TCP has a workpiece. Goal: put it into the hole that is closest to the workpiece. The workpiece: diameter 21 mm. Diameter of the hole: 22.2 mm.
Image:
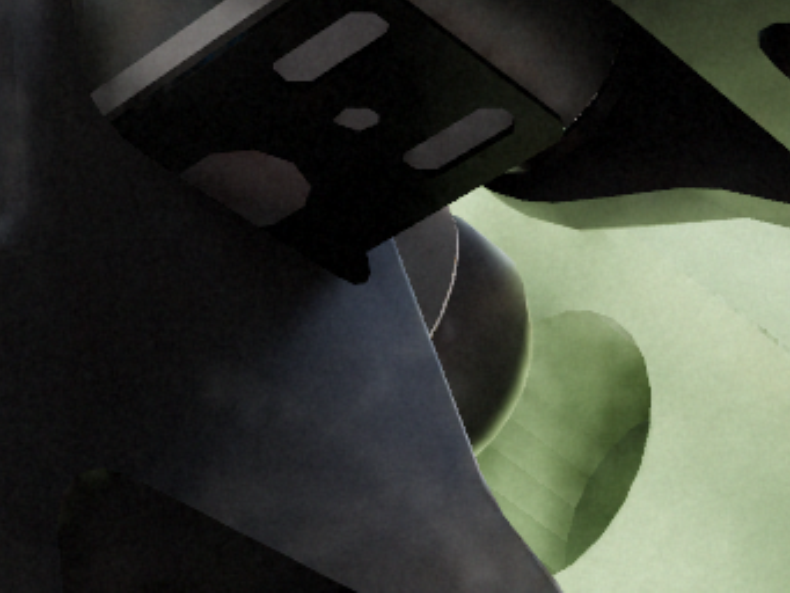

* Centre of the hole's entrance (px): (540, 440)
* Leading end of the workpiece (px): (476, 389)
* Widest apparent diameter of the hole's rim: 295 px
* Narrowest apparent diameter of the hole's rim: 189 px
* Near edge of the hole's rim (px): (623, 503)
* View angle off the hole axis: 49.9°
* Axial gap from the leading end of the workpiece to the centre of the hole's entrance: 2.0 mm
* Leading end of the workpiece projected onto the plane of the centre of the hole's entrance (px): (491, 401)
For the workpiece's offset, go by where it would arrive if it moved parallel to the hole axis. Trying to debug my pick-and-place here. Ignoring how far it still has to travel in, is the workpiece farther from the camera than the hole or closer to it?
Farther
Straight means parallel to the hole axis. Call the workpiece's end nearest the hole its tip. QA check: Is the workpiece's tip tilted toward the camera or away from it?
The tip is tilted 2.6° toward the camera.
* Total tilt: 2.7°
